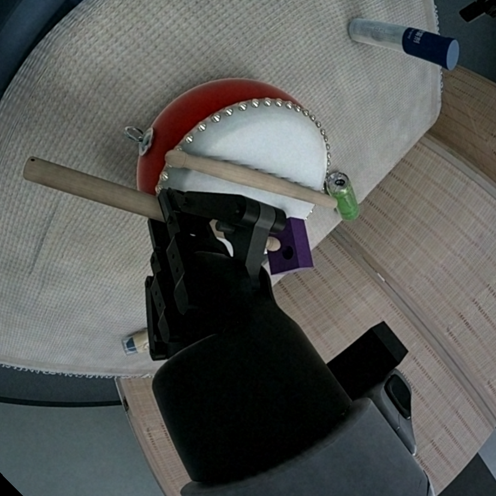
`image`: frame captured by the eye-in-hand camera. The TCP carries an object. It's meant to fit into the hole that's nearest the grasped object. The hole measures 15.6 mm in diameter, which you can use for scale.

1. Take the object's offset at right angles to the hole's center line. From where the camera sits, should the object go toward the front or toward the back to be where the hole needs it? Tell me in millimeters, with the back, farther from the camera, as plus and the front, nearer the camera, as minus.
+3.8 mm

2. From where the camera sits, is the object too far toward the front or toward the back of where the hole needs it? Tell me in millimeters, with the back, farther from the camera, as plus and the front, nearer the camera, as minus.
-3.8 mm

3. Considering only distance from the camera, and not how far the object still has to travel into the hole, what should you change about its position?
Move it farther from the camera

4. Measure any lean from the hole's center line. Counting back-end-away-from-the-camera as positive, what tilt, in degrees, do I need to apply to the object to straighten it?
-5 degrees

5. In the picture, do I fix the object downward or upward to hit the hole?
Fix it downward in the picture.

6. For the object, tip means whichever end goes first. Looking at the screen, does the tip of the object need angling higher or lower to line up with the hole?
Higher

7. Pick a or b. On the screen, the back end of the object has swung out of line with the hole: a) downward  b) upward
b
